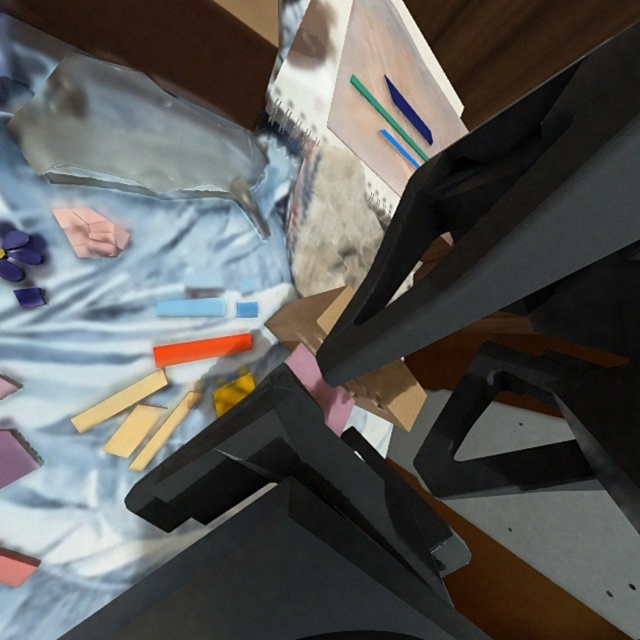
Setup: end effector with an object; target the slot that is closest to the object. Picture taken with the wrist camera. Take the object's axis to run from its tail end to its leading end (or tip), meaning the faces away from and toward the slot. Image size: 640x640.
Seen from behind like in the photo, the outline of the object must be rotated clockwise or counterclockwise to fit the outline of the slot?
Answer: clockwise

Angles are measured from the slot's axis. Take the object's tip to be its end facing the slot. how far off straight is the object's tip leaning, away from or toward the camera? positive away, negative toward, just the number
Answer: +13.7°

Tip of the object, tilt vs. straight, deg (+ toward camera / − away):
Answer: -13.7°

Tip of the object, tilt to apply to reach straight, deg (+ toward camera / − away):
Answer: 13.7°

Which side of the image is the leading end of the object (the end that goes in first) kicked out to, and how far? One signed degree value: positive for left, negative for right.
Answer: 6.1°

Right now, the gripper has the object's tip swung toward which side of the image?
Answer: Left
